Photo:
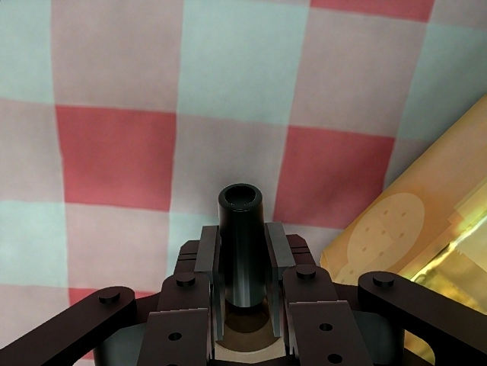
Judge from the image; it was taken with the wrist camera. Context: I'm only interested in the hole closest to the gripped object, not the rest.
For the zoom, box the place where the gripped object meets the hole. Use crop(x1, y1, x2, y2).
crop(120, 156, 330, 366)
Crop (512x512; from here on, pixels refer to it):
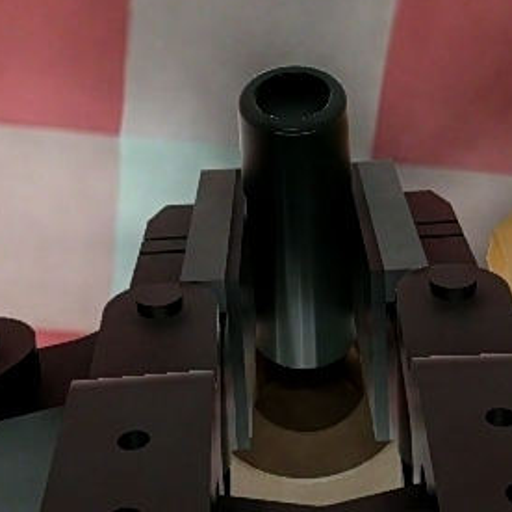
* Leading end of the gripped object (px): x=305, y=326
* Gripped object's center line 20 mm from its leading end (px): x=299, y=230
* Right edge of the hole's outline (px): x=366, y=374
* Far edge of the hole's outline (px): x=303, y=328
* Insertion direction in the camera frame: [0.04, 0.76, 0.65]
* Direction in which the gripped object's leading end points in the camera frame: [0.04, 0.81, 0.59]
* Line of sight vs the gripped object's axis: 41°
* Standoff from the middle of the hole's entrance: 6.4 mm
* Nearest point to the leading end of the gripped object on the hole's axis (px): x=304, y=352
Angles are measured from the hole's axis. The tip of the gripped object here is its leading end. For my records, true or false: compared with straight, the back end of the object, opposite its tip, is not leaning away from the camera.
False
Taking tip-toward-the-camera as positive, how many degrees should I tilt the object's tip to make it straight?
-4 degrees
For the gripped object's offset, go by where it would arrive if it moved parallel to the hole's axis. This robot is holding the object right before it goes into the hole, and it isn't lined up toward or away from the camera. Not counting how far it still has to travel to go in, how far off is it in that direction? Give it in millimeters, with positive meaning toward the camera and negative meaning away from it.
-4.6 mm
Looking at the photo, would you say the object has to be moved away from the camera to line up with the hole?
No
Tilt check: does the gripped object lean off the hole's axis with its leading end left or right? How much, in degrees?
0°
